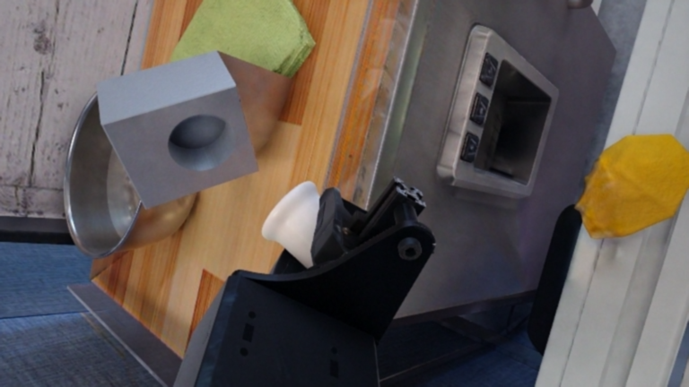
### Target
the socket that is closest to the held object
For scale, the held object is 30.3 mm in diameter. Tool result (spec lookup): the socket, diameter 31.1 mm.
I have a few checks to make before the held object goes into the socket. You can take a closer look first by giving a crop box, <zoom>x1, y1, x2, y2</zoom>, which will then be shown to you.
<zoom>120, 50, 380, 310</zoom>
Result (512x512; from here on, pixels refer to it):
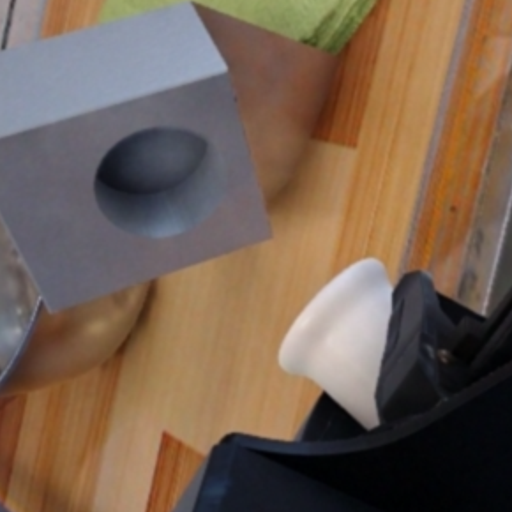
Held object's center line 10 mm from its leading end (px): (361, 341)
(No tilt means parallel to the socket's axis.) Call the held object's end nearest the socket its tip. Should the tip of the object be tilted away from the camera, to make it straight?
Yes
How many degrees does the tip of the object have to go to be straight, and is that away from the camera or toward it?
28°, away from the camera
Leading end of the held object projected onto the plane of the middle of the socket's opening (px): (258, 179)
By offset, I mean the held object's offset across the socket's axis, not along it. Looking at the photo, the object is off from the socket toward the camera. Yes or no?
No
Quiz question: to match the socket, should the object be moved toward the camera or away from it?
Toward it
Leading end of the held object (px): (327, 310)
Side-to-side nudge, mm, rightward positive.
-21.6 mm
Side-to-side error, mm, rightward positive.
21.6 mm
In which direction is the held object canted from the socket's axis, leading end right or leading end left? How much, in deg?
Left, 22°
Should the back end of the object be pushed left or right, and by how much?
Left, 22°
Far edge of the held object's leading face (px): (323, 339)
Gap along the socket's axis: 53.2 mm
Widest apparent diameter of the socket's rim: 134 px
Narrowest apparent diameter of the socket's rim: 109 px
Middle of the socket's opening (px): (162, 183)
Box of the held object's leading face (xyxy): [275, 255, 375, 365]
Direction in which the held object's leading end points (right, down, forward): [-0.75, -0.64, 0.20]
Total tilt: 35°
